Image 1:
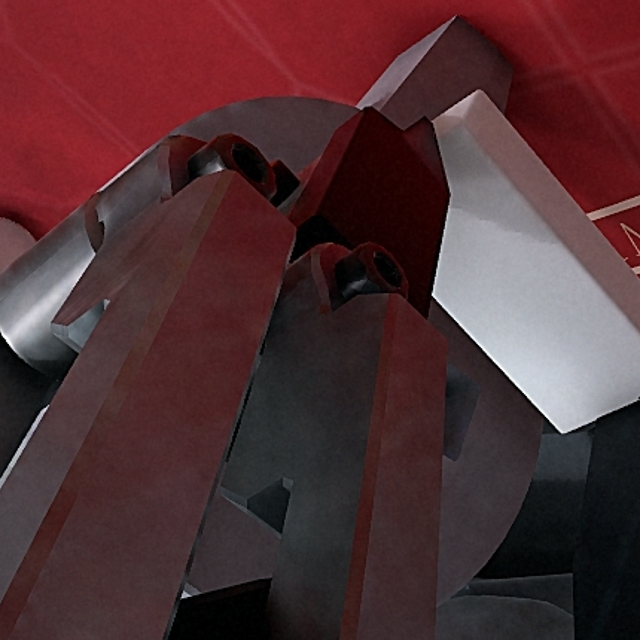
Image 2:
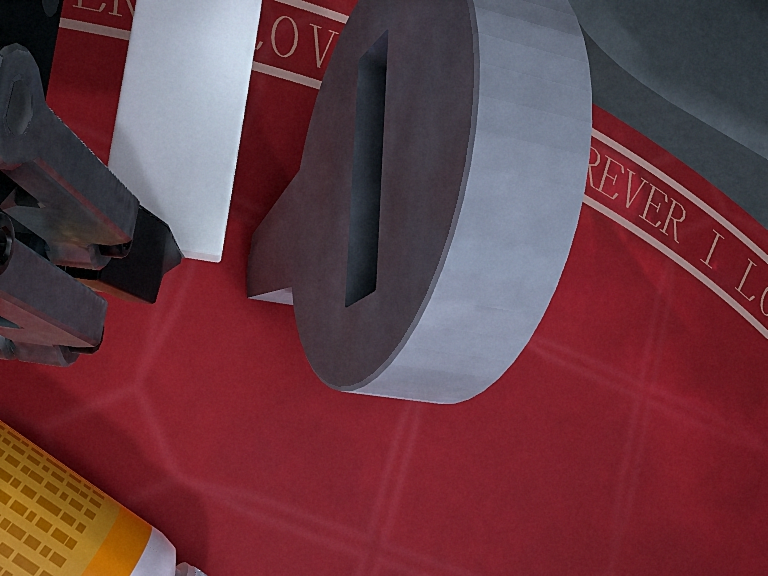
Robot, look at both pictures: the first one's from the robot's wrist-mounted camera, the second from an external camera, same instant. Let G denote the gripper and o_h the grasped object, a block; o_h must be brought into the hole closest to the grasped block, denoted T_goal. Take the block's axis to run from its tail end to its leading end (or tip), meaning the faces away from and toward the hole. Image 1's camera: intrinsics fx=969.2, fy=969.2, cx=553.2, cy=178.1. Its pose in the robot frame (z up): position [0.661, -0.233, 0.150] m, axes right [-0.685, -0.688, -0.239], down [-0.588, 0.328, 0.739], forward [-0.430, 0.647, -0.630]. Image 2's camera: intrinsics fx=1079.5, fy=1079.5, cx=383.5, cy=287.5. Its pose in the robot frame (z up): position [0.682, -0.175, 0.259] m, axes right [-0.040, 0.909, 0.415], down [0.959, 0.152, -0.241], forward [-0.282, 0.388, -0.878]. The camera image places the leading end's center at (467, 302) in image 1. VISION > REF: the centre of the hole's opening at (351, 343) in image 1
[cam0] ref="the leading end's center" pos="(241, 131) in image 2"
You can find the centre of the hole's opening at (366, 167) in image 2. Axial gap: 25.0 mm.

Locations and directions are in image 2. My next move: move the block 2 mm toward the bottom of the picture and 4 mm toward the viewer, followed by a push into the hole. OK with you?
No. Tilt the block's tail end 2° toward the top of the picture and 14° toward the viewer, pivoting on its leading end. Roll it 11° anticlockwise, as seen from its tail end. Then make that move, and slide it straight in.
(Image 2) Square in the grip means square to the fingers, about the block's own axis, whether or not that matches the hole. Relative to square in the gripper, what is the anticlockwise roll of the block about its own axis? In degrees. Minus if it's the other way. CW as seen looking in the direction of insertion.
0
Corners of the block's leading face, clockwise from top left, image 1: (368, 162), (573, 387), (561, 437), (341, 201)
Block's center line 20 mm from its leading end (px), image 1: (571, 246)
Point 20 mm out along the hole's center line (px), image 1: (425, 314)
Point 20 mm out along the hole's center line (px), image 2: (269, 146)
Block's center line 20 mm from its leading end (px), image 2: (134, 112)
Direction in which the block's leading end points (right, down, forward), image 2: [0.98, 0.16, 0.14]
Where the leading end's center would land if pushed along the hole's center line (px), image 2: (361, 157)
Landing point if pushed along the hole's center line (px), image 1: (372, 339)
